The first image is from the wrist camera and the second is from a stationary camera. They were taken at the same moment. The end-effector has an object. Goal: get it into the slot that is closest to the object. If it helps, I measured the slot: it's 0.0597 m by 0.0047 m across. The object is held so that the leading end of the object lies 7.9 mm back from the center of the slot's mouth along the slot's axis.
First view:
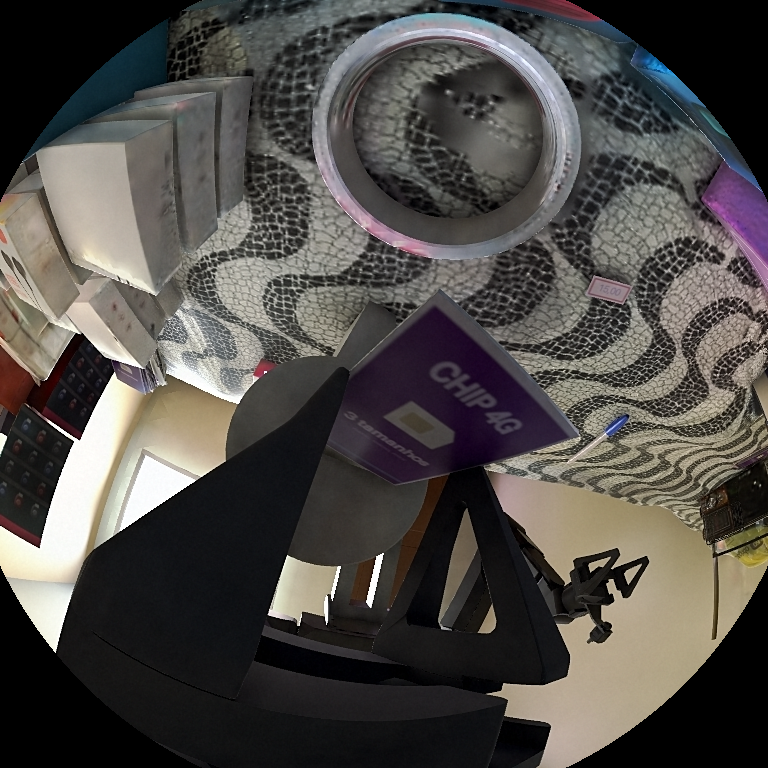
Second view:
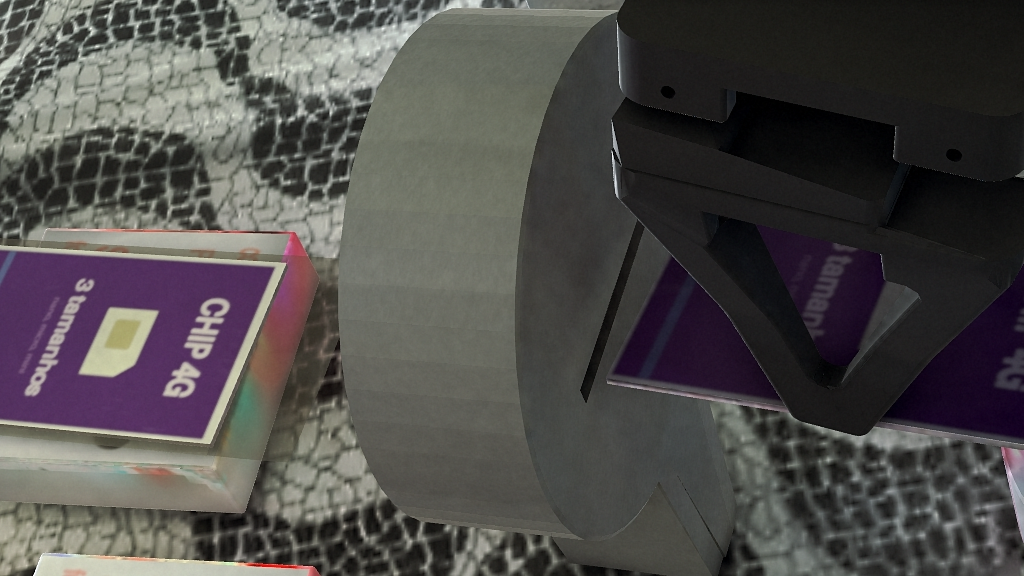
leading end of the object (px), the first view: x=348, y=456
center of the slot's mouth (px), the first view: x=339, y=455
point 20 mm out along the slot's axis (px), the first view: x=356, y=447
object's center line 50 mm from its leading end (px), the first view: x=416, y=427
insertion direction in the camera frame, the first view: [-0.48, 0.38, 0.79]
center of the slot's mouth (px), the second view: x=623, y=277
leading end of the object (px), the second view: x=656, y=282
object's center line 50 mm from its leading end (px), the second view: x=899, y=316
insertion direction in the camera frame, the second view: [-0.92, -0.06, 0.40]
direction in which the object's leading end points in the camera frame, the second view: [-0.91, -0.13, 0.40]
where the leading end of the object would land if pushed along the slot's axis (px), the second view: x=619, y=279
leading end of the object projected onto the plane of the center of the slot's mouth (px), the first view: x=342, y=459
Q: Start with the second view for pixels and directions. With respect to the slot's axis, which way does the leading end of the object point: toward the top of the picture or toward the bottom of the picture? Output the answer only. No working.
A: up
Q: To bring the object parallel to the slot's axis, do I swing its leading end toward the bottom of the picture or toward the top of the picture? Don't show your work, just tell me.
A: down
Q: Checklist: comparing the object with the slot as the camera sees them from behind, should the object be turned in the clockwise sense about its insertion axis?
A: No
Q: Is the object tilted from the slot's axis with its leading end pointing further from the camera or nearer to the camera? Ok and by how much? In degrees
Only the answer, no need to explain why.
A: 0 degrees
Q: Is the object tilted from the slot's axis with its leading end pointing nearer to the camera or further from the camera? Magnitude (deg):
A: 0 degrees
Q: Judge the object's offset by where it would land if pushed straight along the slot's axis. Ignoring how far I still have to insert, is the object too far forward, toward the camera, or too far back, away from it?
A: It's too far forward.
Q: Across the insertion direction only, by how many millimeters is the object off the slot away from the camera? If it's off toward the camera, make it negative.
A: -2.1 mm
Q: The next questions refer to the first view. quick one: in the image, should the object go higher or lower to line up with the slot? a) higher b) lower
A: a
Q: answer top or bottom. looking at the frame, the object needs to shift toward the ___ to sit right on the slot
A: top
